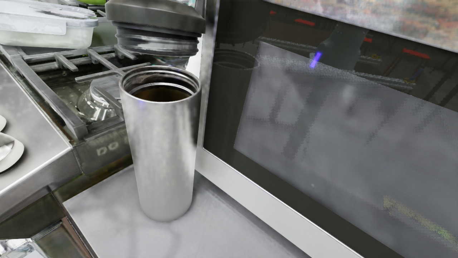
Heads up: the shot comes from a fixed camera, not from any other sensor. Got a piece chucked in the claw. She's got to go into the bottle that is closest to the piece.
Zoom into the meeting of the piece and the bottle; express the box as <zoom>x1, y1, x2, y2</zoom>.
<zoom>70, 0, 230, 160</zoom>
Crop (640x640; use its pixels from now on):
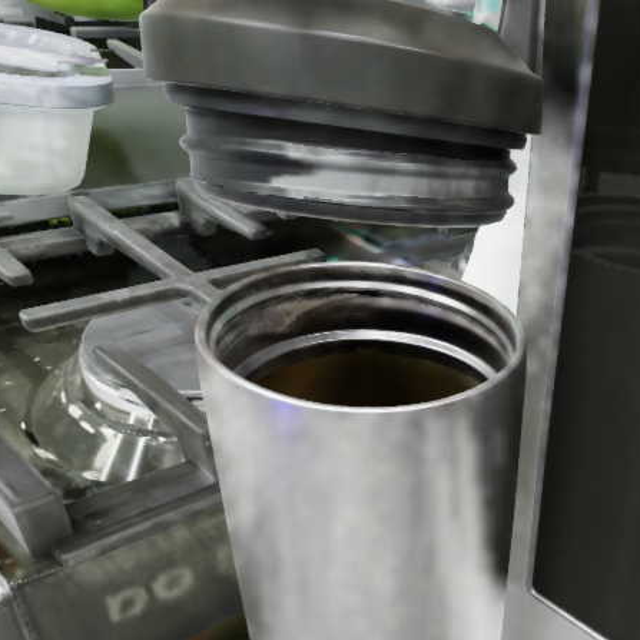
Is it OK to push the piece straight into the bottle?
Not yet. Tilt the piece's tail end 14 deg toward the camera, pivoting on its lower end. Then guide it straight in.
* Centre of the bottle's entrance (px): [368, 326]
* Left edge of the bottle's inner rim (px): [202, 322]
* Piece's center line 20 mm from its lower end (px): [356, 104]
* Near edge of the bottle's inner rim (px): [372, 406]
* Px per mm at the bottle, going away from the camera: 2.0
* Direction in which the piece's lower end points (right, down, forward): [-0.12, 0.91, 0.41]
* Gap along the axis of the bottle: 28 mm
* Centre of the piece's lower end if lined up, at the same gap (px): [362, 208]
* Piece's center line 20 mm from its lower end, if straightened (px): [353, 107]
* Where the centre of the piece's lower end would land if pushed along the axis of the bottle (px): [364, 325]
